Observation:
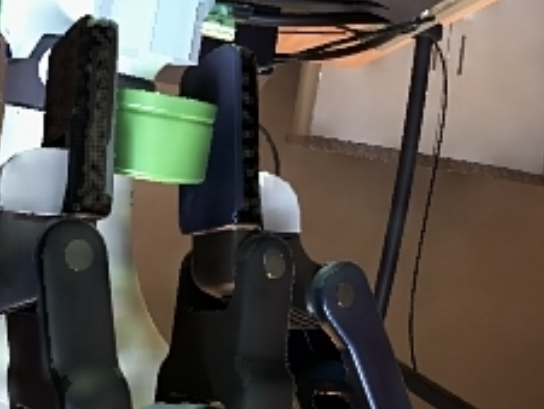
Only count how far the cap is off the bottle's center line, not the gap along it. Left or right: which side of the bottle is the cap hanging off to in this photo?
right
